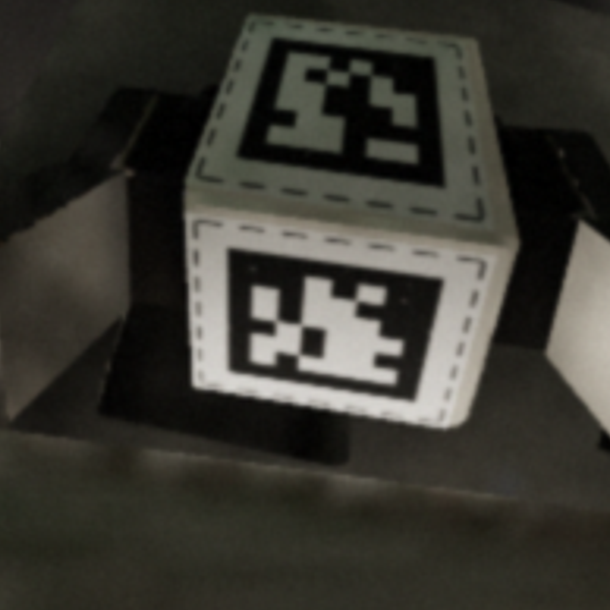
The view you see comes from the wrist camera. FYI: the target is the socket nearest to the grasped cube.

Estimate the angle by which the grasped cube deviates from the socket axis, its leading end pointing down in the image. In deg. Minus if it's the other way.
13

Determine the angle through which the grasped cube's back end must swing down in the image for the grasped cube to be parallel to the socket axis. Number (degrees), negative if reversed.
13

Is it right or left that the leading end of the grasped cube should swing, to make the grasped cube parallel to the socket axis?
left

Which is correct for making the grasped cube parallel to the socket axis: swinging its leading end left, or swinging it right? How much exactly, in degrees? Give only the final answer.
left, 12°

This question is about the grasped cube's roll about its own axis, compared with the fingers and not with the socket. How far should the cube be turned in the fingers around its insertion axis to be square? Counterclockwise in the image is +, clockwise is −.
2°

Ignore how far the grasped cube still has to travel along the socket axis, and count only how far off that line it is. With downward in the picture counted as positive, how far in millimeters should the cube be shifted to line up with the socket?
-1.1 mm

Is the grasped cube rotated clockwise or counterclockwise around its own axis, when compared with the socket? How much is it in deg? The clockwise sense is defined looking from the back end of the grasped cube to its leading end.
clockwise, 2°

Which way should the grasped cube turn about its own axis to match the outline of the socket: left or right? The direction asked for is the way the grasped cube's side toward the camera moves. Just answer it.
right

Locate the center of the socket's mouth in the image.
[246, 299]

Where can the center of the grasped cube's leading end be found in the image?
[334, 281]

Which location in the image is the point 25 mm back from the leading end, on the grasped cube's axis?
[351, 134]

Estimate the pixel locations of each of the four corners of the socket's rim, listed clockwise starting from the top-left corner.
[168, 168], [359, 216], [348, 470], [92, 413]

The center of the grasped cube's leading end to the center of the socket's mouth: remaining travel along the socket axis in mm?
11.6 mm

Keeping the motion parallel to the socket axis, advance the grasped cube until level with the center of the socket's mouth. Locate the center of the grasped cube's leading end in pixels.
[310, 315]

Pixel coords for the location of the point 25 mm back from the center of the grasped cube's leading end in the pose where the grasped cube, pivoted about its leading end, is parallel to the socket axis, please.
[406, 183]

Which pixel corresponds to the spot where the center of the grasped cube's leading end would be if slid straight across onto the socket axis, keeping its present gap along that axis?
[265, 264]
